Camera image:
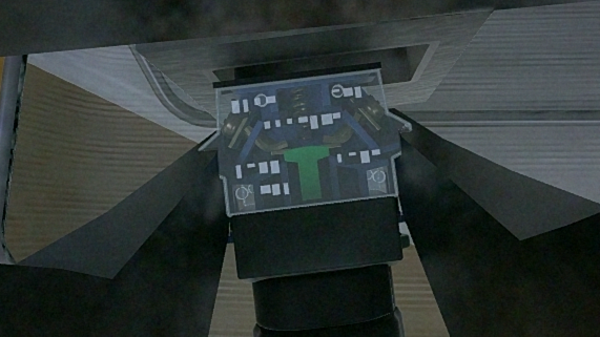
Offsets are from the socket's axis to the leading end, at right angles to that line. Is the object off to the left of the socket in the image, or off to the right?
It's off to the left.

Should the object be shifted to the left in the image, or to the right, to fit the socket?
It should be shifted to the right.

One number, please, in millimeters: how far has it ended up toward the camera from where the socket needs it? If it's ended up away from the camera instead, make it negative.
+8.2 mm

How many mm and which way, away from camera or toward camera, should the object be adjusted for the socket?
8.2 mm away from the camera.

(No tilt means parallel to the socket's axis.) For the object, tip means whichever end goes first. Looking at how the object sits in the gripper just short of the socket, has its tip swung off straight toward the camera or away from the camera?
Its tip has swung 6° toward the camera.
